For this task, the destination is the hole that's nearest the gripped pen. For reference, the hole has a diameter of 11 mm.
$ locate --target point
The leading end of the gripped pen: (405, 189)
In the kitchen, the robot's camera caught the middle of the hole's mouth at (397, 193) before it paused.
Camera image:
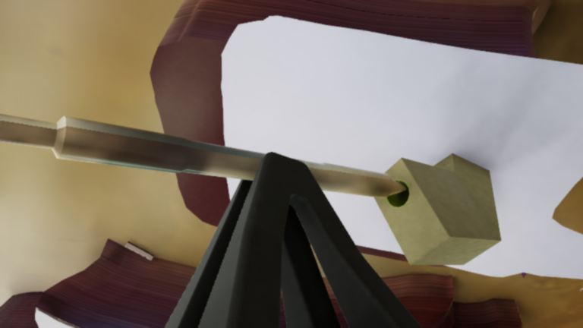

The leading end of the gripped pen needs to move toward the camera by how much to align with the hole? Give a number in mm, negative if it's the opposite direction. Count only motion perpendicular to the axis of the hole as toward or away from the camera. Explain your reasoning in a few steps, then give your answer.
Leading end at (405, 189), hole at (397, 193)
Gap along the axis ≈ 0.8 mm
Pushed straight in, it lands at (406, 189)
Its miss has a component of 7.7 px toward the camera
Scale that way ≈ 2.09 px/mm
Offset = 7.7 / 2.09 = 3.7 mm
So: -3.7

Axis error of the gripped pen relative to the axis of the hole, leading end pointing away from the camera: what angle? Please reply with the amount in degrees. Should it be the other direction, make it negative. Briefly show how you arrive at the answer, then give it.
If it were straight, the gripped pen would be seen about 35° from end-on
It's seen about 38° from end-on
Its rear end leans 38 - 35 = 3° away from the camera, so its leading end points toward the camera
So: -3

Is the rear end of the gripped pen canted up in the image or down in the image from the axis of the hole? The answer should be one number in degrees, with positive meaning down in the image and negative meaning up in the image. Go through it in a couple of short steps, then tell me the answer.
Leading end at (405, 189)
50 mm back along its center line: (310, 174)
If it were straight, that would be at (316, 172)
The difference has a component of 3.8 px down in the image
At about 3.03 px/mm, that's 3.8 / 3.03 = 1.3 mm
Its rear end leans asin(1.3 / 50) = 1° that way, so its leading end points up in the image
So: 1

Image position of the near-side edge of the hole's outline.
(409, 195)

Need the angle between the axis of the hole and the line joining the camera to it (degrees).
35

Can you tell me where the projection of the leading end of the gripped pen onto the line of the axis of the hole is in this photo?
(396, 193)
